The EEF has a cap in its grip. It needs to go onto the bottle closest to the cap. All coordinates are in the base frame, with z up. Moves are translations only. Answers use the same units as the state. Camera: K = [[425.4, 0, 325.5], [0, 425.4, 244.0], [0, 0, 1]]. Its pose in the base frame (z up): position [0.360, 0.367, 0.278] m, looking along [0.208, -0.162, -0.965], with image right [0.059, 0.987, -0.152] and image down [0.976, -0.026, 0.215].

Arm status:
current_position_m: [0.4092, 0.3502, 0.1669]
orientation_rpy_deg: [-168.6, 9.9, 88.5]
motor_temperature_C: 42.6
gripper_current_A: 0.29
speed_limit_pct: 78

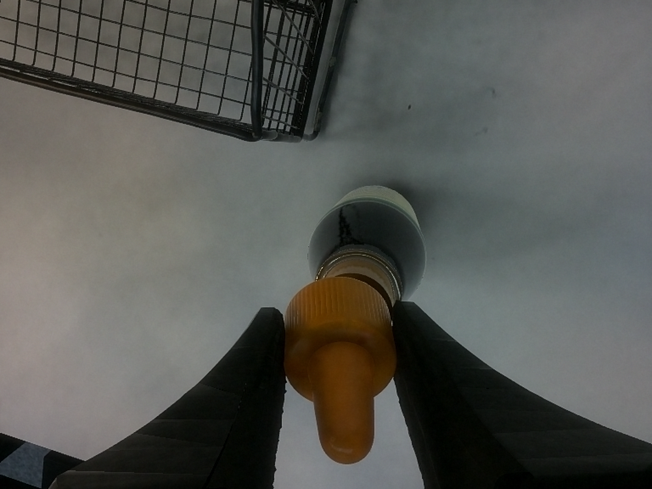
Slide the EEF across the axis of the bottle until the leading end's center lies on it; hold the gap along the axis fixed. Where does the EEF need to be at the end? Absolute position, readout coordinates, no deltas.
[0.4091, 0.3542, 0.1669]
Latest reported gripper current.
0.29 A
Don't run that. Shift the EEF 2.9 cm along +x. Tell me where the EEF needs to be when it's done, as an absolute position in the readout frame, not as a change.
[0.4382, 0.3502, 0.1669]
